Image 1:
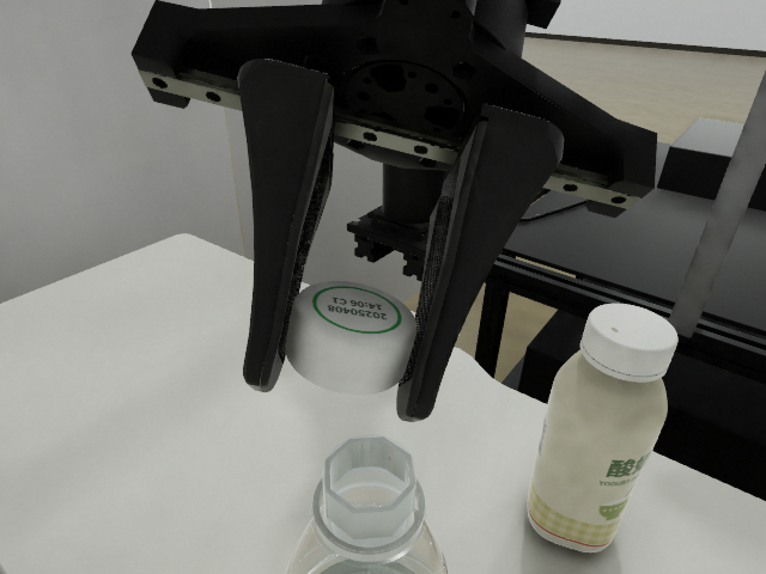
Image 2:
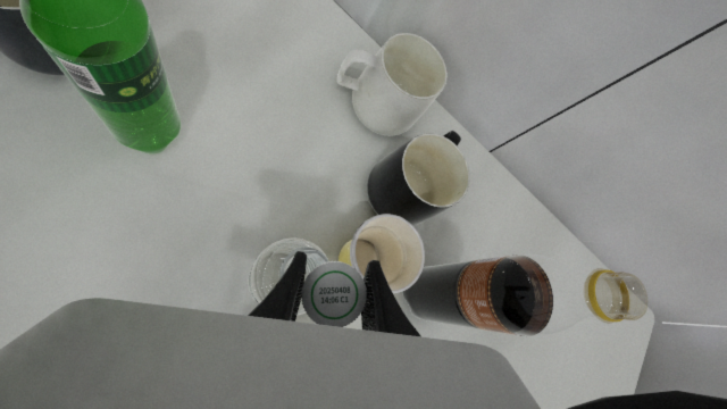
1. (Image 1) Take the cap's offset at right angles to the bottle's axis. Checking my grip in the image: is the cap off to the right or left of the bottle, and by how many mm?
Left, 5.9 mm

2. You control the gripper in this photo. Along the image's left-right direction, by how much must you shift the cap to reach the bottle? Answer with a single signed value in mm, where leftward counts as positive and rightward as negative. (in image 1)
-5.9 mm

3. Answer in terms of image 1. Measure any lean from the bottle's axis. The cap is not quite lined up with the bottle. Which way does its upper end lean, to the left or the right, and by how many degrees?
To the right, 12°

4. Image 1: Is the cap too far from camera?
Yes

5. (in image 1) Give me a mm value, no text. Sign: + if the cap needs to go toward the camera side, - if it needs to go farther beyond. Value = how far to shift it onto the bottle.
11.9

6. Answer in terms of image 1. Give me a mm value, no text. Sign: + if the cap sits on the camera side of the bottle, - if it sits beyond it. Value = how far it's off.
-11.9

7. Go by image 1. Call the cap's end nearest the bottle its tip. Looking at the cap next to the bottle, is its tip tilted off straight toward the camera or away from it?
Its tip is tilted off toward the camera.

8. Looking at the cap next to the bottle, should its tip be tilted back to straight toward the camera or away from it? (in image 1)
Its tip should be tilted back away from the camera.

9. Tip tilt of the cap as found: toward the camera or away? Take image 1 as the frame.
As found, the tip is tilted 5° toward the camera.
